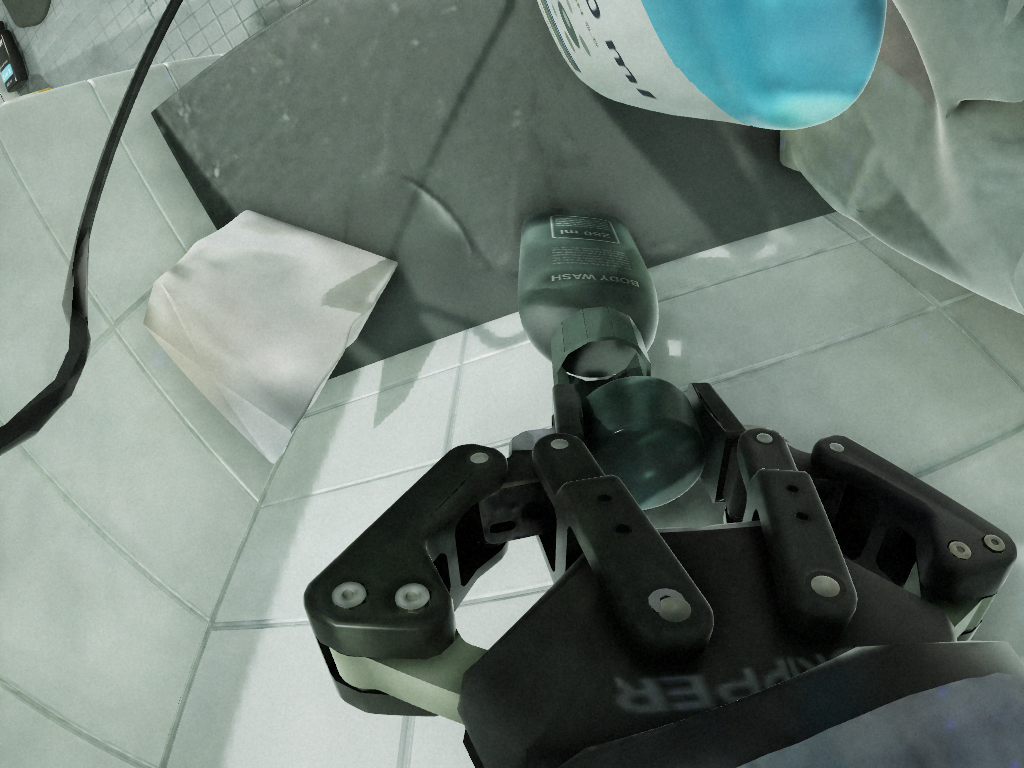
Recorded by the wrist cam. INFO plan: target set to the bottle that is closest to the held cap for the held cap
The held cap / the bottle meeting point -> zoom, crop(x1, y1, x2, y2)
crop(460, 290, 730, 560)
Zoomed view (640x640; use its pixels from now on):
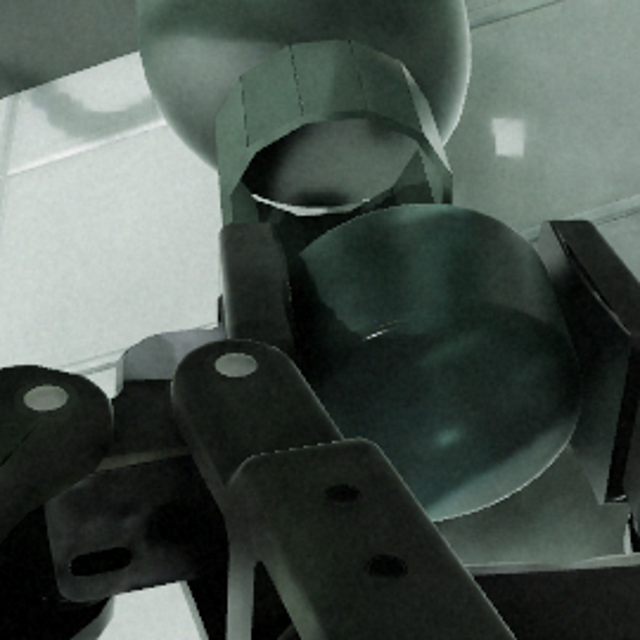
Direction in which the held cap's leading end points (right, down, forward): [0.02, -0.57, 0.82]
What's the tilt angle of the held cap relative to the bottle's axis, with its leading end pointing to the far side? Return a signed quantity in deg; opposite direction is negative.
1
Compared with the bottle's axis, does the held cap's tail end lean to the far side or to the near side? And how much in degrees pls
1 degree to the near side
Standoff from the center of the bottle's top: 14.4 mm
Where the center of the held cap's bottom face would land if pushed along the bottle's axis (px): (392, 241)
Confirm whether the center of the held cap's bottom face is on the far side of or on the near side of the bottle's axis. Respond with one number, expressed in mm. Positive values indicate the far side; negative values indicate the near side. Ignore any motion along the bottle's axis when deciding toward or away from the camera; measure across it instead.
7.5
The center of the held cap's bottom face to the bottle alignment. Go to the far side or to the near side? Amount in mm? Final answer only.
7.5 mm to the near side
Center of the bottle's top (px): (337, 210)
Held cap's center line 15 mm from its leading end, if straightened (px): (427, 385)
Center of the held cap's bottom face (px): (408, 307)
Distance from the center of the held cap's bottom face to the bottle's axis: 10.0 mm
